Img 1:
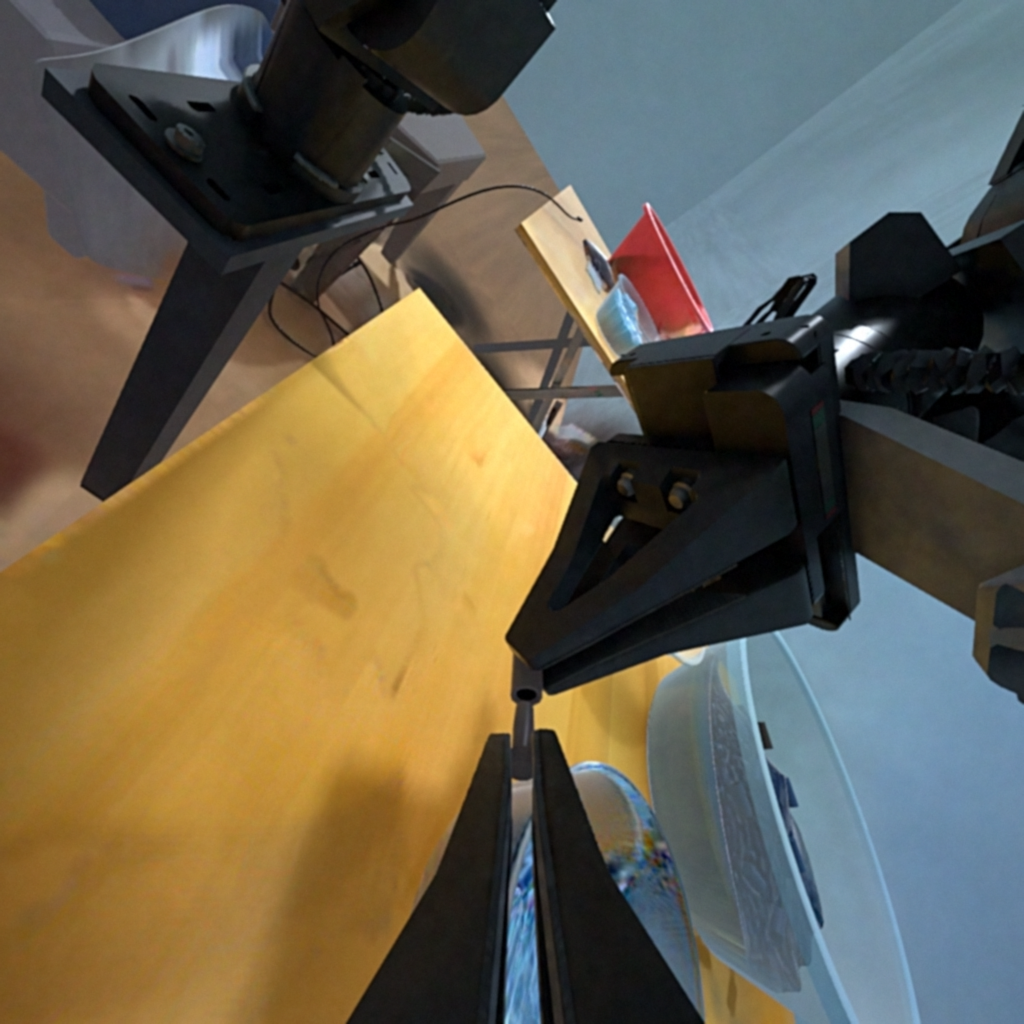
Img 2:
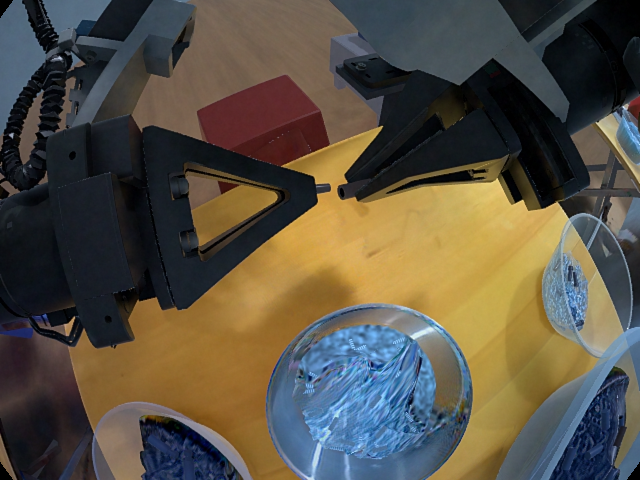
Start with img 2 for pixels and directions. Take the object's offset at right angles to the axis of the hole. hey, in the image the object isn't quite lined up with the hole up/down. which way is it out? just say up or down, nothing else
up
